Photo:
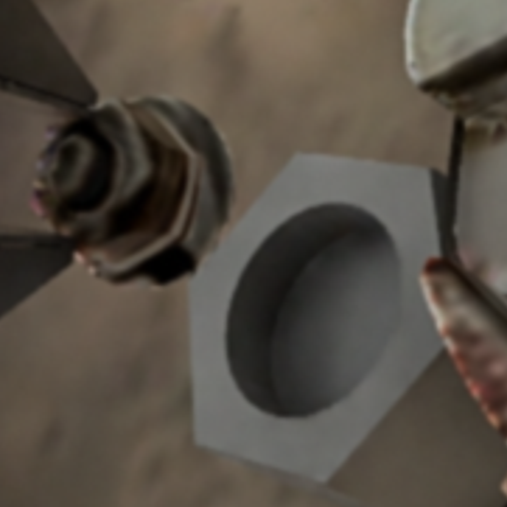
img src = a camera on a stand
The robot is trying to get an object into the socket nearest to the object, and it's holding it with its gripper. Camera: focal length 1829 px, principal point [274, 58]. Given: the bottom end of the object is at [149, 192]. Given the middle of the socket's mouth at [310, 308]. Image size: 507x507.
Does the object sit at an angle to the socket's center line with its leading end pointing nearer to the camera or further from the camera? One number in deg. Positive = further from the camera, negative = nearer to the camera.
21
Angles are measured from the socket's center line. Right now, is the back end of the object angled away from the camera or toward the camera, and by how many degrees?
Toward the camera, 21 degrees
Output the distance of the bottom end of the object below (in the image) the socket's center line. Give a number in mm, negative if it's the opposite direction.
-2.1
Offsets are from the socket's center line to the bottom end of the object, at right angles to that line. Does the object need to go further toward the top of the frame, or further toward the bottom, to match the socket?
Further toward the bottom
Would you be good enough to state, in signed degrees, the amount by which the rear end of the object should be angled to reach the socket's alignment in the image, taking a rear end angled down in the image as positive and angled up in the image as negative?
-5°
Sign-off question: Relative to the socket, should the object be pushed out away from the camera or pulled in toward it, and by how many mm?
Out away from the camera, 1.7 mm
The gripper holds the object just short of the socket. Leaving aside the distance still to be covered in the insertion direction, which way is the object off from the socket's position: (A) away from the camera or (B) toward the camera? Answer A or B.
B
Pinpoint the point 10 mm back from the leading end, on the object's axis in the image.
[81, 170]
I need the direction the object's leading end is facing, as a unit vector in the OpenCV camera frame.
[0.42, 0.22, 0.88]
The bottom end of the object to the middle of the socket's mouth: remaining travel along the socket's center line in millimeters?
22.6 mm
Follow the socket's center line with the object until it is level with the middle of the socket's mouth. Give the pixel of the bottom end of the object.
[334, 291]
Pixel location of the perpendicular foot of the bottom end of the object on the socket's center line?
[123, 211]
